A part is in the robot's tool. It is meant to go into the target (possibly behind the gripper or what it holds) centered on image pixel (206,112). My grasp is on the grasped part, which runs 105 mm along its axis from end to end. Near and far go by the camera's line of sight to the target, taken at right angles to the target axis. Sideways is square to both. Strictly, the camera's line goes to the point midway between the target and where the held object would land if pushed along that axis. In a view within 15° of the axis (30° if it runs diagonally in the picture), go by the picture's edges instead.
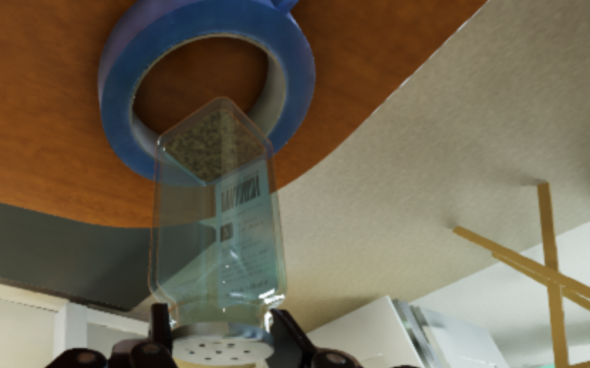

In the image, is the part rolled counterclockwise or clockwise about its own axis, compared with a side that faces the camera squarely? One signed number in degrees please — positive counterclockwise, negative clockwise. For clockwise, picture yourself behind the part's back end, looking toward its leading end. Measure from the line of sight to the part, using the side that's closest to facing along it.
35.5
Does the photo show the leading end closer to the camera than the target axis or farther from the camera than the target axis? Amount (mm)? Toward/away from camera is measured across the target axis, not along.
1 mm farther
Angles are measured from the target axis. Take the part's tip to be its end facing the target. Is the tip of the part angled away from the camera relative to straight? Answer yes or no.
no
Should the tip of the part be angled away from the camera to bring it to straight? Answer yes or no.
yes
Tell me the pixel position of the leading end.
[213, 140]
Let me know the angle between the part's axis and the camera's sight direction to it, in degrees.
45.5
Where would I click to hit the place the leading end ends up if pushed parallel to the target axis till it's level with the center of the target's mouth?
[206, 113]
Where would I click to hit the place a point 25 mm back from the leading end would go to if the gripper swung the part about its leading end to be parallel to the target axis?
[223, 176]
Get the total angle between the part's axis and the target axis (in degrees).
10.9
